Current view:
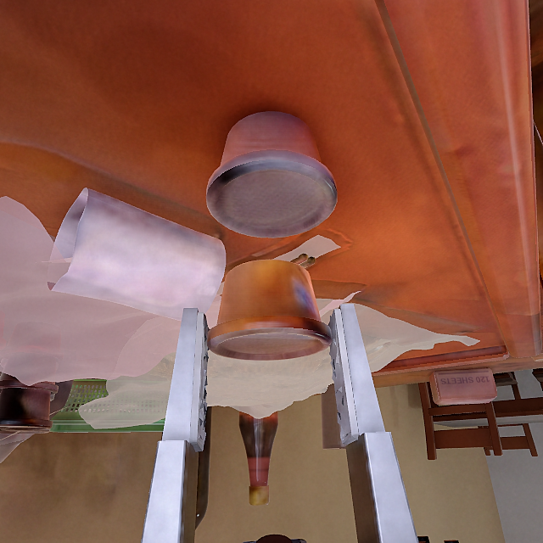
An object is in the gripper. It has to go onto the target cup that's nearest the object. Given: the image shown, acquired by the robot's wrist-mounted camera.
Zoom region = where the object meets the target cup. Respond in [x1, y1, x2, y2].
[100, 80, 410, 390]
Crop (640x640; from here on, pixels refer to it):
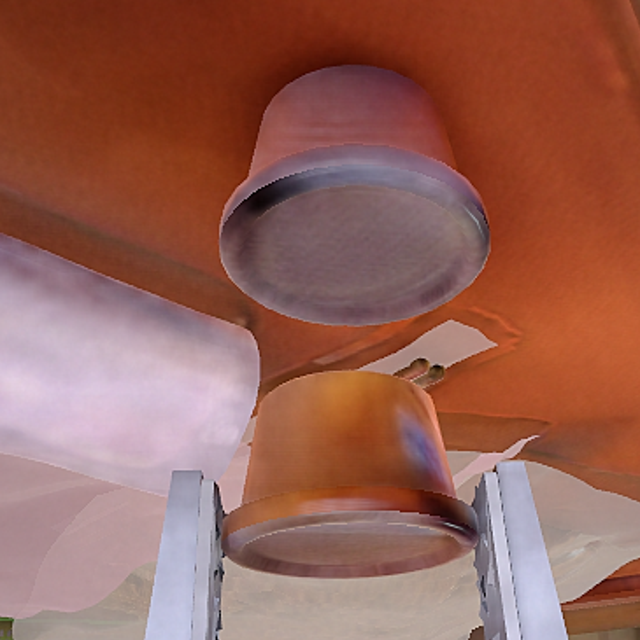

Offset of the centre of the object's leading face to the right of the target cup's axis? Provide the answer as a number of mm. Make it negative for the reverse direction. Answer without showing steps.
-2

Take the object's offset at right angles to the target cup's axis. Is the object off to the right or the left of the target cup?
It's off to the left.

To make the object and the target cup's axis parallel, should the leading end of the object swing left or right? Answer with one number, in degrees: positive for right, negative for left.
+0.8

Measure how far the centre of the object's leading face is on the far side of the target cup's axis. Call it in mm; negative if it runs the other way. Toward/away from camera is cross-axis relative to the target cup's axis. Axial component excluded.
+25

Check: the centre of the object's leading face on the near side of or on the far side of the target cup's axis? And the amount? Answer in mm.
Far side, 25 mm
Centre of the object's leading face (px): (345, 406)
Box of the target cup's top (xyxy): [219, 170, 491, 329]
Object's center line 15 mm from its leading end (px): (348, 488)
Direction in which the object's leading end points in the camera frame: [-0.03, -0.91, 0.42]
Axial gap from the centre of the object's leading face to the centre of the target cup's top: 13 mm
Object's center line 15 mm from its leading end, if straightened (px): (347, 488)
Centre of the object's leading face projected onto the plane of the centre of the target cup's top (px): (344, 341)
